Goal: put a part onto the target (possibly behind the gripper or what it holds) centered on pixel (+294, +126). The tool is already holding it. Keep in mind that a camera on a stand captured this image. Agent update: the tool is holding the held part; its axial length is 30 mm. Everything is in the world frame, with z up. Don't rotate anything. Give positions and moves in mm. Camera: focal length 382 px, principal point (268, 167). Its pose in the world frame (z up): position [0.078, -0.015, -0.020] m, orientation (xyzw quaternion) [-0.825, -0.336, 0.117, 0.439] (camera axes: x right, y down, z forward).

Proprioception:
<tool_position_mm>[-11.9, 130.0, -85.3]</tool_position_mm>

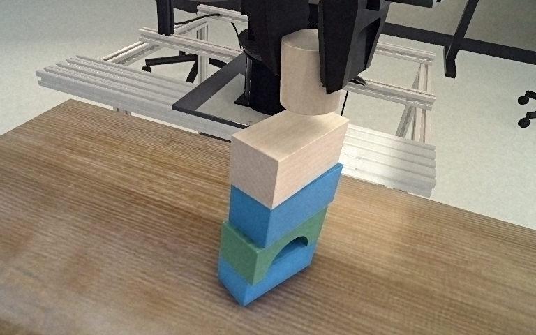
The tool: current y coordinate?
130.0
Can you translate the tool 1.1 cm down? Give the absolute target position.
[-11.9, 130.0, -96.3]
